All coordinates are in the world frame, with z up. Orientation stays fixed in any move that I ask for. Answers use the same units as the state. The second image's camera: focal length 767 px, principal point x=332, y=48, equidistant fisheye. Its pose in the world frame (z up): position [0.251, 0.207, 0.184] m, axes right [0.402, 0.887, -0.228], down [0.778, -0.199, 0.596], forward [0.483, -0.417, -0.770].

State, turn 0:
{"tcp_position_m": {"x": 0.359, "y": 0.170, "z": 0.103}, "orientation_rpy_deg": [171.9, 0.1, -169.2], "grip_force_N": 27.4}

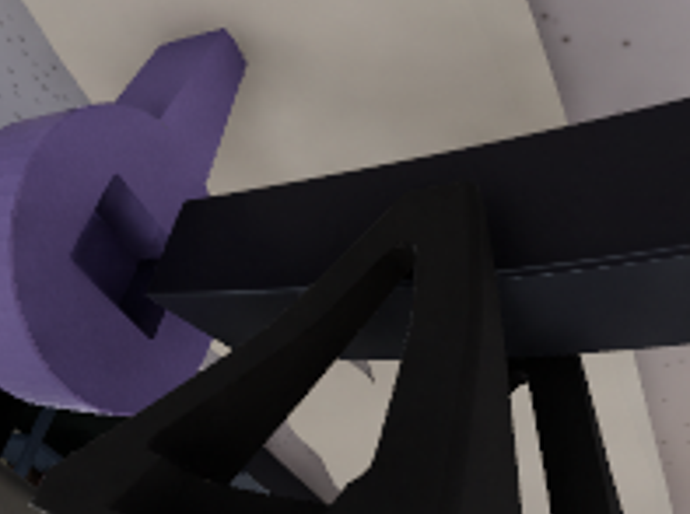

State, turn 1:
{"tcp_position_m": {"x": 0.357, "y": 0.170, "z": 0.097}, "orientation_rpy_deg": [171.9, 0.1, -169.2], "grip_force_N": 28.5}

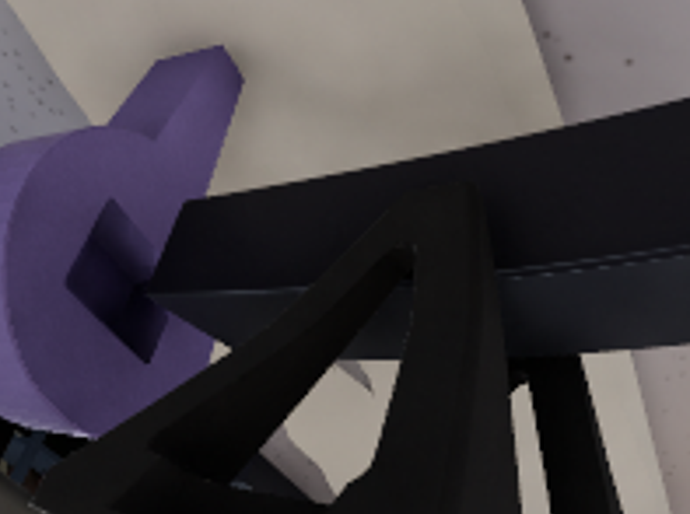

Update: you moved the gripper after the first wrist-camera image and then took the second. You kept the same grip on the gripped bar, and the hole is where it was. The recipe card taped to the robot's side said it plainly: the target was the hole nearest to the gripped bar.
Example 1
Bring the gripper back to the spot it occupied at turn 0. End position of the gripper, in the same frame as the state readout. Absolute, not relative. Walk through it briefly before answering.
Now at {"x": 0.357, "y": 0.170, "z": 0.097}
Move by {"x": 0.002, "y": 0.000, "z": 0.006}
x: 0.357 + 0.002 = 0.359
y: 0.170 + 0.000 = 0.170
z: 0.097 + 0.006 = 0.103
Answer: {"x": 0.359, "y": 0.170, "z": 0.103}
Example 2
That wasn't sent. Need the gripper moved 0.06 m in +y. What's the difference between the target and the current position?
{"x": 0.000, "y": 0.060, "z": 0.000}
